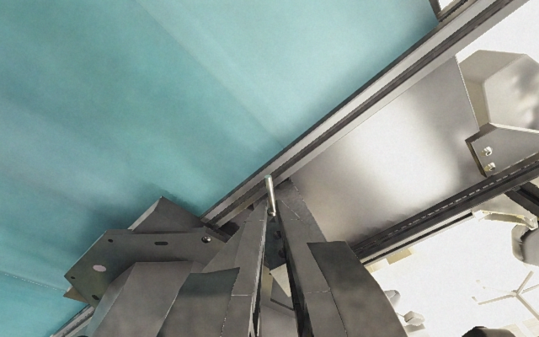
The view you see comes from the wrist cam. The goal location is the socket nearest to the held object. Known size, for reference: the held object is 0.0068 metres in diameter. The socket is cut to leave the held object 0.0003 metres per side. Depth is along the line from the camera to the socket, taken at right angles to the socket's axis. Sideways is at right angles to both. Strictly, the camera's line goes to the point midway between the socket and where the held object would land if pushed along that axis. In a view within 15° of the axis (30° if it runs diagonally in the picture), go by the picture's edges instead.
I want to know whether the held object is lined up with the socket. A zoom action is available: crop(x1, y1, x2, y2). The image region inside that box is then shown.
crop(230, 160, 330, 260)
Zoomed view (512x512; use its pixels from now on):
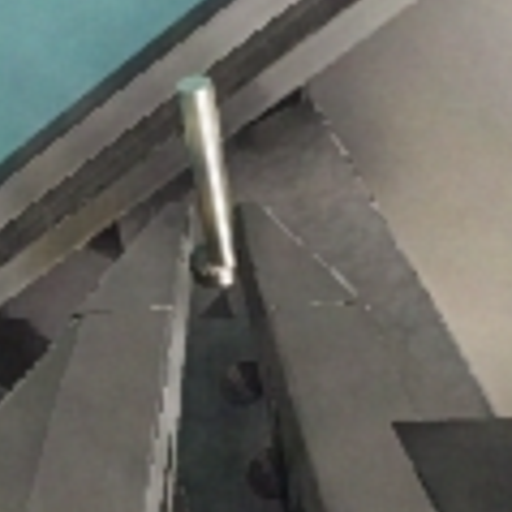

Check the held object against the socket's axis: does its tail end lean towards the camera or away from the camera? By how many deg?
3° away

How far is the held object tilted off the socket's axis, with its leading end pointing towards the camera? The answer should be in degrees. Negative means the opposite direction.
3

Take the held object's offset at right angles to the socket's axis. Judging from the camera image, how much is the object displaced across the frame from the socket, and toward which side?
4 mm toward the right

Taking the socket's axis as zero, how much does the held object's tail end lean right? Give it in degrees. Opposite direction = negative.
15

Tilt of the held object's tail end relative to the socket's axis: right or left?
Right

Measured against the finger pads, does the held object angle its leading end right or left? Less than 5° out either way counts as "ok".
Right

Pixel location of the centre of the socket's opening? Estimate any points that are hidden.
(243, 383)

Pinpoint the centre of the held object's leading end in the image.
(217, 272)

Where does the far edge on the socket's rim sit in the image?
(233, 365)

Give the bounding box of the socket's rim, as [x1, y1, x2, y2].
[219, 361, 268, 407]

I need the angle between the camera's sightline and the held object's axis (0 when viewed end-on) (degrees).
52

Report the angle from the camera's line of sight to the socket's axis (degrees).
41

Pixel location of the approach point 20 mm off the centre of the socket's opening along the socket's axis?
(190, 294)

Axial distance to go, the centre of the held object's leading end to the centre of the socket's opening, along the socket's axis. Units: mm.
22 mm

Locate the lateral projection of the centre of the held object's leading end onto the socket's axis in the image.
(185, 285)

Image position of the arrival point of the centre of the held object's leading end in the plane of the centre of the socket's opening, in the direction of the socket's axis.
(273, 372)
